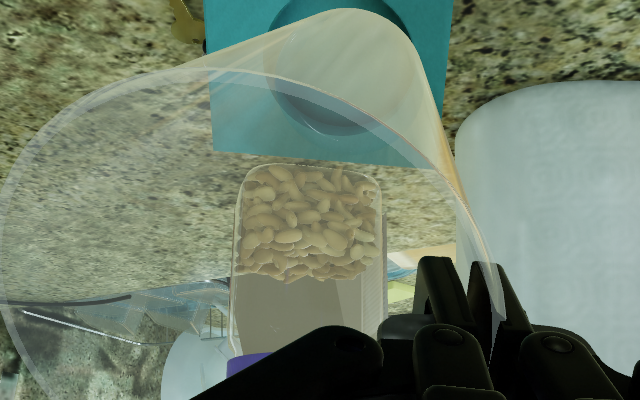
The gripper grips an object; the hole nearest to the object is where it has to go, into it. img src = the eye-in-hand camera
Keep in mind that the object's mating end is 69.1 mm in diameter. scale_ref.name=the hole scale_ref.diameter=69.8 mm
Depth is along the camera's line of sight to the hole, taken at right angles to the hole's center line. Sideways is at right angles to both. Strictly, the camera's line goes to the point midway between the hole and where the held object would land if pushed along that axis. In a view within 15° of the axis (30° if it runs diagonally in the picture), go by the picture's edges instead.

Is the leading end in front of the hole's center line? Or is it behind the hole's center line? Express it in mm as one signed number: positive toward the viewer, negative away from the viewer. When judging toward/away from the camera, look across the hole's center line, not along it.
-3.5
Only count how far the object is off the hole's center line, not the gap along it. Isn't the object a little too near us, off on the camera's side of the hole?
No
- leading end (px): (349, 80)
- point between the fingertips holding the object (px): (455, 294)
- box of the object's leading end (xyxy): [282, 10, 419, 144]
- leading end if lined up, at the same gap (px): (336, 66)
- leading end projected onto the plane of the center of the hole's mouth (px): (350, 79)
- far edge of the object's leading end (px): (321, 137)
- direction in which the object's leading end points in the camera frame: [0.17, -0.44, 0.88]
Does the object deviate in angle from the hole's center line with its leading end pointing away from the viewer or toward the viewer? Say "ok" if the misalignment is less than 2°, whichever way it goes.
ok
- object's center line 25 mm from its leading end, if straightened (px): (341, 99)
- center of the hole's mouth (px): (337, 64)
